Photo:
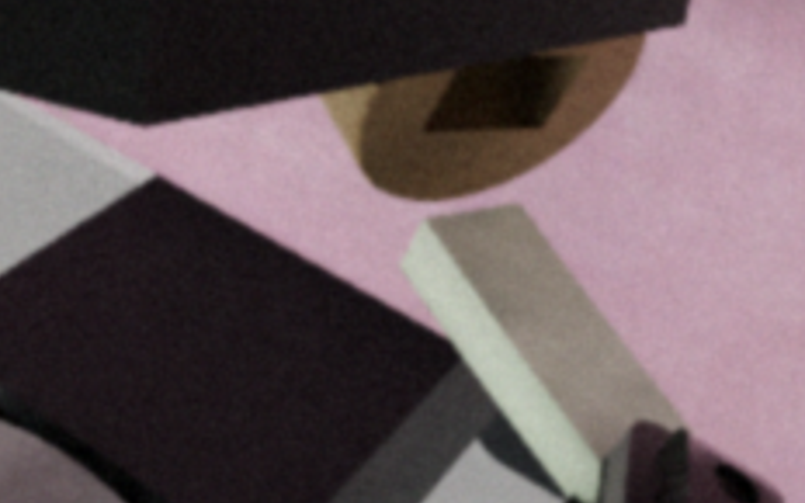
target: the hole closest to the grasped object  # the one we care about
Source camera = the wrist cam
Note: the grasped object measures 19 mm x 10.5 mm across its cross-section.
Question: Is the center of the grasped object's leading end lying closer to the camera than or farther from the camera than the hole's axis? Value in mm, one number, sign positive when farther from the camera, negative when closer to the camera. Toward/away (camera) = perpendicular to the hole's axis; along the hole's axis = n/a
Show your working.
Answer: Leading end at [460, 234], hole at [506, 93]
Gap along the axis ≈ 15.7 mm
Pushed straight in, it lands at [413, 154]
Its miss has a component of 1.8 px farther from the camera
Scale that way ≈ 3.55 px/mm
Offset = 1.8 / 3.55 = 0.5 mm
Final answer: 0.5
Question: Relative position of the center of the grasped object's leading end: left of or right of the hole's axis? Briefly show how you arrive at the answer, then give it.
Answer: Leading end at [460, 234], hole at [506, 93]
Gap along the axis ≈ 15.7 mm
Pushed straight in, it lands at [413, 154]
Its miss has a component of 111.2 px left
Scale that way ≈ 6.65 px/mm
Offset = 111.2 / 6.65 = 16.7 mm
Final answer: left
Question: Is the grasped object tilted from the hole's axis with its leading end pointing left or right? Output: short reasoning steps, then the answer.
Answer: Leading end at [460, 234]
30 mm back along its center line: [578, 384]
If it were straight, that would be at [557, 399]
The difference has a component of 24.9 px right
At about 7.2 px/mm, that's 24.9 / 7.2 = 3.5 mm
Its tail end leans asin(3.5 / 30) = 7° that way, so its leading end points left
Final answer: left
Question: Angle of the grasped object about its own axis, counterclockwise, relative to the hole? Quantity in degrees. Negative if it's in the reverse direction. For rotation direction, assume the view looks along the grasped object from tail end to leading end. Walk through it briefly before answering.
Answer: Across its leading end, its midline runs from [447, 257] to [473, 209]
Matched to the hole, that would run from [447, 257] to [473, 210]
So it's rolled about 1° clockwise
Final answer: -1
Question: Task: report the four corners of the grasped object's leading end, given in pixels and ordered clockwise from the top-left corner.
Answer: [424, 217], [520, 202], [493, 248], [398, 266]
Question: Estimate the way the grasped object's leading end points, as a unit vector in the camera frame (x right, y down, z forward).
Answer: [-0.56, -0.74, 0.38]
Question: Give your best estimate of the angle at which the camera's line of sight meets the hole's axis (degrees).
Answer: 58°
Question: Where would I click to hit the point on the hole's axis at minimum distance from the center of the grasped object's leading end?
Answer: [556, 172]
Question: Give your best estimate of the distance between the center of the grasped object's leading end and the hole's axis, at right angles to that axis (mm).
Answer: 16.7 mm
